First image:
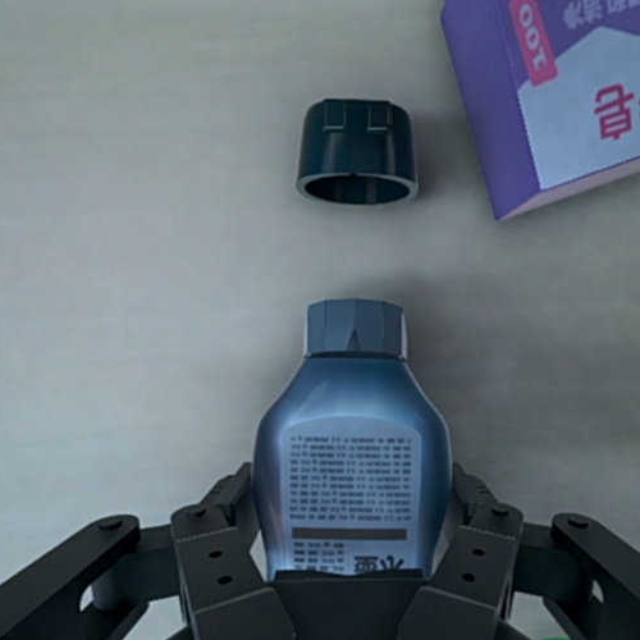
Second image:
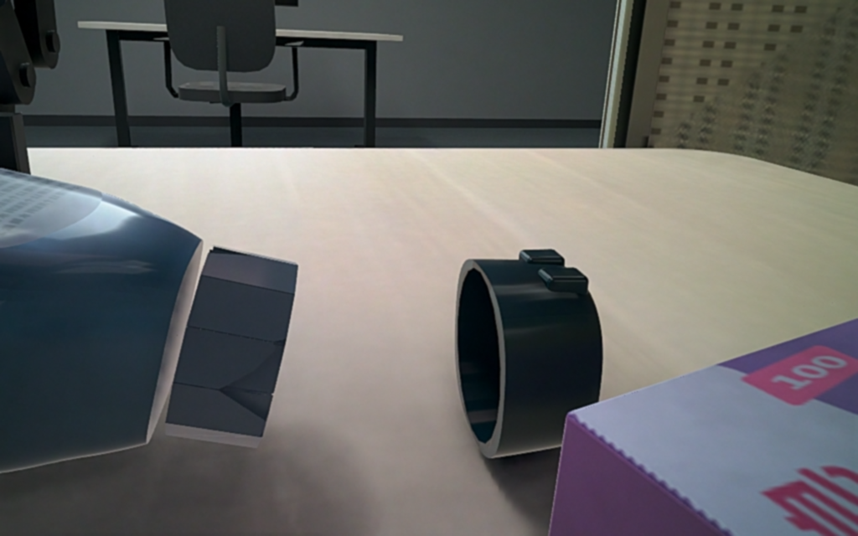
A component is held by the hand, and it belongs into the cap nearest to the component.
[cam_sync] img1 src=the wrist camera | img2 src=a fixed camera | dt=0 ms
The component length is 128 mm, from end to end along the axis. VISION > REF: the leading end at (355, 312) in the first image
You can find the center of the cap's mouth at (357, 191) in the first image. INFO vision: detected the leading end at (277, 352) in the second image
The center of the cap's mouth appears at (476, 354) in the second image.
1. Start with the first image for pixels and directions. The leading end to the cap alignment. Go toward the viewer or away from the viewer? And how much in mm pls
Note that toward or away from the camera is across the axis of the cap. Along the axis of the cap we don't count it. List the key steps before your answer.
The first image: leading end at (355, 312), cap at (357, 191)
The second image: leading end at (277, 352), cap at (476, 354)
Let g be the gap along the axis, d the offset away from the first image's camera, and s the offset to the right in the first image
s ≈ -0.2 mm
In the first image it looks 36.9 mm out along the axis: 0.97 g + 0.25 d = 36.9
In the second image it looks -2.4 mm across the axis (down is positive): 0.89 d + 0.46 s = -2.4
Solving: g = 38.7 mm, d = -2.6 mm
Final answer: away, 2.6 mm

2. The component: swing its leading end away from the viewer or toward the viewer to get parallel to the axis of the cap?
toward
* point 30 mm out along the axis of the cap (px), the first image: (356, 286)
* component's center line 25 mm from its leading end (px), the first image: (354, 384)
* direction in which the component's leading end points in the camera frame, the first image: [0.02, -1.00, 0.02]
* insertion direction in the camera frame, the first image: [0.02, -0.97, -0.24]
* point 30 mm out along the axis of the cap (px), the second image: (324, 362)
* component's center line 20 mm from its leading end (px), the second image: (167, 331)
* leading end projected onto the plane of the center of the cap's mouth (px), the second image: (476, 342)
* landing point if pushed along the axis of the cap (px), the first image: (356, 189)

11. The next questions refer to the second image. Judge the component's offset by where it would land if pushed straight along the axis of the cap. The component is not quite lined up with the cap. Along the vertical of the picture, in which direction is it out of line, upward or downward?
Upward

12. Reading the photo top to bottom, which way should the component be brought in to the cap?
Toward the bottom
